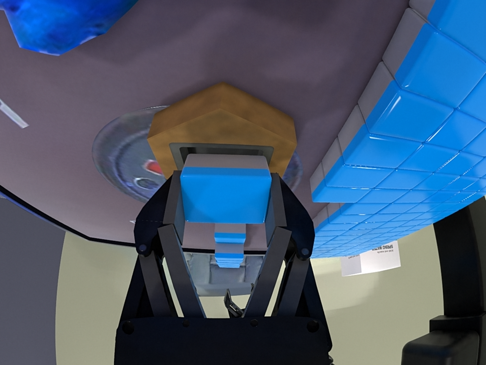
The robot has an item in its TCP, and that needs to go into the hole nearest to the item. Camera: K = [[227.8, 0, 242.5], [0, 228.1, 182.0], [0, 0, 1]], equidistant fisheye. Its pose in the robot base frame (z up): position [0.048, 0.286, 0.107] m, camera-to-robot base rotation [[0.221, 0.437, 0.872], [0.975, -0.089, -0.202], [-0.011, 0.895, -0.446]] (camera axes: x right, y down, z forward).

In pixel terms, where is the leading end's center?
(226, 177)
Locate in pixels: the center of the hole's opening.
(221, 164)
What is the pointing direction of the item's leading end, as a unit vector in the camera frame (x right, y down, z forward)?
[-0.05, -0.56, 0.83]
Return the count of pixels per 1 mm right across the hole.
1.4
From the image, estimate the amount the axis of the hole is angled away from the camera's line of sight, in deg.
59 degrees
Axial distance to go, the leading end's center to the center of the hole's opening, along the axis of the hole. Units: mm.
11.8 mm
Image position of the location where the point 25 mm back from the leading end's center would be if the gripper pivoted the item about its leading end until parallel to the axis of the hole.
(224, 212)
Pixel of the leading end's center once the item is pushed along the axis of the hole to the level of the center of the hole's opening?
(226, 162)
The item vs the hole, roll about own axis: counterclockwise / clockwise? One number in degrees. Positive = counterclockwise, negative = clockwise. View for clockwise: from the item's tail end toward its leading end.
0
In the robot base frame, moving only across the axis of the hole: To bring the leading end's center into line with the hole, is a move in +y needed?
No
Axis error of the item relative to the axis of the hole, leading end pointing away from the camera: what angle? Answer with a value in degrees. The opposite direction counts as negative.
30
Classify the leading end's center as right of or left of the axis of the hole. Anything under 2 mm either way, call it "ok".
Right
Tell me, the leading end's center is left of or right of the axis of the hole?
Right
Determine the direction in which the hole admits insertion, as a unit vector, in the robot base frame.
[0.00, 0.00, -1.00]
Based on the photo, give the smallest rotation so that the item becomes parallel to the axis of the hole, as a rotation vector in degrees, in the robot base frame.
[10, 28, 0]
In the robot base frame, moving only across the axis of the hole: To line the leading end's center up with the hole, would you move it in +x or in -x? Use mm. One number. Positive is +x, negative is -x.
1.1
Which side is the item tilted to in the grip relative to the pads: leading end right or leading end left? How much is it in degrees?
0 degrees
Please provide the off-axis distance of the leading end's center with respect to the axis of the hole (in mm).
4.5 mm
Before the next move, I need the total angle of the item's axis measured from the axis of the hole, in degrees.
30 degrees
